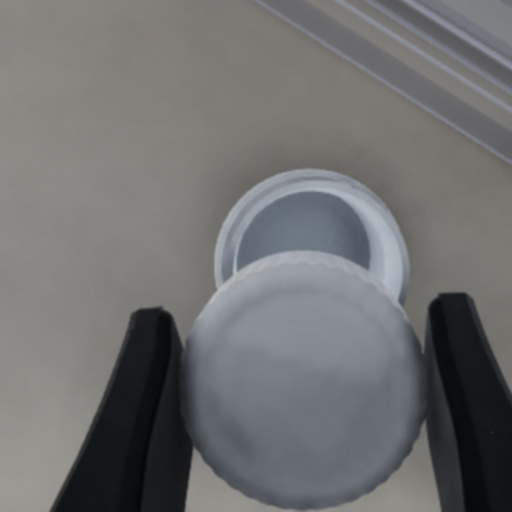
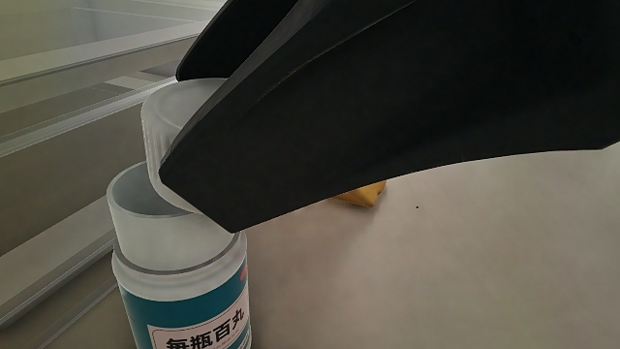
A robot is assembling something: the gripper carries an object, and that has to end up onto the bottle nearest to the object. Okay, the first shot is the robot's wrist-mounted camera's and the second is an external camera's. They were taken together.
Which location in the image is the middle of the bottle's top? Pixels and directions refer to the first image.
(318, 271)
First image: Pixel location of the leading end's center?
(303, 359)
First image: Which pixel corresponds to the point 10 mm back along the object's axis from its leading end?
(302, 375)
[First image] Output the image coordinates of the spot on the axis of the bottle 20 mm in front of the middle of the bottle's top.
(327, 280)
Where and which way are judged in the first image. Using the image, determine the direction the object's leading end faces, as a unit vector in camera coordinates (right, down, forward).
[0.07, -0.03, 1.00]
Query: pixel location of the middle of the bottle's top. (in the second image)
(172, 182)
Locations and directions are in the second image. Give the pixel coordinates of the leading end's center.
(225, 170)
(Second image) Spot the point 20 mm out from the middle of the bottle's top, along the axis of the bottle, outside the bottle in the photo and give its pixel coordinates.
(160, 109)
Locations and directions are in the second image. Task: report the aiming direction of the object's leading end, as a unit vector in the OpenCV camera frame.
[-0.13, 0.82, 0.55]
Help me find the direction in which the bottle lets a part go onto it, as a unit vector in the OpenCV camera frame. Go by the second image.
[-0.05, 0.86, 0.51]
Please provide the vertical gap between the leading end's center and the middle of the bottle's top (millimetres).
4.5
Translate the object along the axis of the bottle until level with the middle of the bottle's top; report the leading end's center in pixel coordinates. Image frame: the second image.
(226, 185)
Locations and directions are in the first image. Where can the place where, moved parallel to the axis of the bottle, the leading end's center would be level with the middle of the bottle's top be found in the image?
(302, 355)
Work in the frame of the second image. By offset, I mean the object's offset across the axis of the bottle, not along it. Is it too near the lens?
Yes
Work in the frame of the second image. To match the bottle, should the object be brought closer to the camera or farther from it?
Farther
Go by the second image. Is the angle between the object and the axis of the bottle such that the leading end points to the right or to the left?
Left
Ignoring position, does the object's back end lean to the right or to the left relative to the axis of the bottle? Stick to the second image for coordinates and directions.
Right
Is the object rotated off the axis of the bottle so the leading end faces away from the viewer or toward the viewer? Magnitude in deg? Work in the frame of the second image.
5 degrees away
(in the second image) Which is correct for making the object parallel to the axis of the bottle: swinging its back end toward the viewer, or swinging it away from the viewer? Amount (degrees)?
5 degrees away
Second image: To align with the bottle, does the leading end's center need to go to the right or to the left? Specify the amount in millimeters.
13.4 mm left
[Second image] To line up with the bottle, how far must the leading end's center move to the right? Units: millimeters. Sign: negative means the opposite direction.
-13.4
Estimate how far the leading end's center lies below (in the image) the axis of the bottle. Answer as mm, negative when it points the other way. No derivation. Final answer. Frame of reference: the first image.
+13.9
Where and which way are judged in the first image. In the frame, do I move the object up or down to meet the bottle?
up
